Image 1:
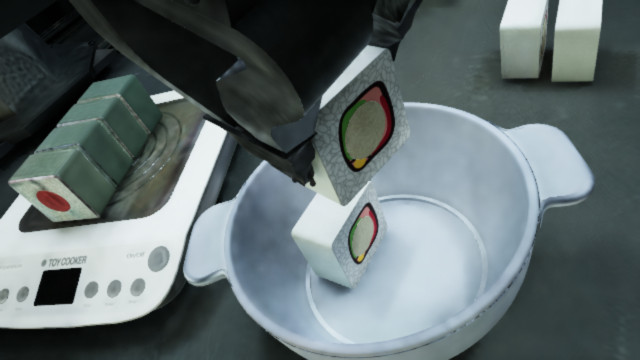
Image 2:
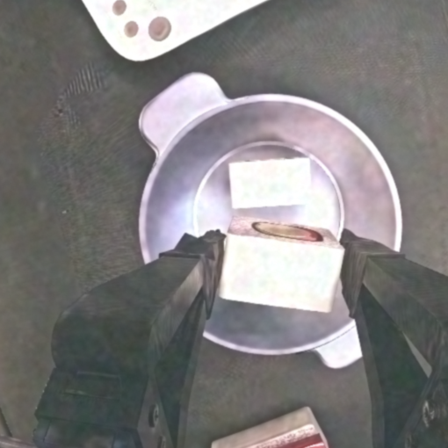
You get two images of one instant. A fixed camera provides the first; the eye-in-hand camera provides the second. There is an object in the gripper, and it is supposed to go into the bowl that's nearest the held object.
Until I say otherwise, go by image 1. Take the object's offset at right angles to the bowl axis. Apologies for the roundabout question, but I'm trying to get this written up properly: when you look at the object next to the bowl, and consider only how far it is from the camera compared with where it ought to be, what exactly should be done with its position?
Move it farther from the camera

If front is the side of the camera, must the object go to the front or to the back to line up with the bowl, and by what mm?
To the back, 1.4 mm.

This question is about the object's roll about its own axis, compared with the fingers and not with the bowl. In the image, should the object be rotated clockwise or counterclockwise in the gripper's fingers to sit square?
counterclockwise

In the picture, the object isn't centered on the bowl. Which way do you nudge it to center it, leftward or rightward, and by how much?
Leftward, 1.7 mm

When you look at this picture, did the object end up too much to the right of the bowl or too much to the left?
right
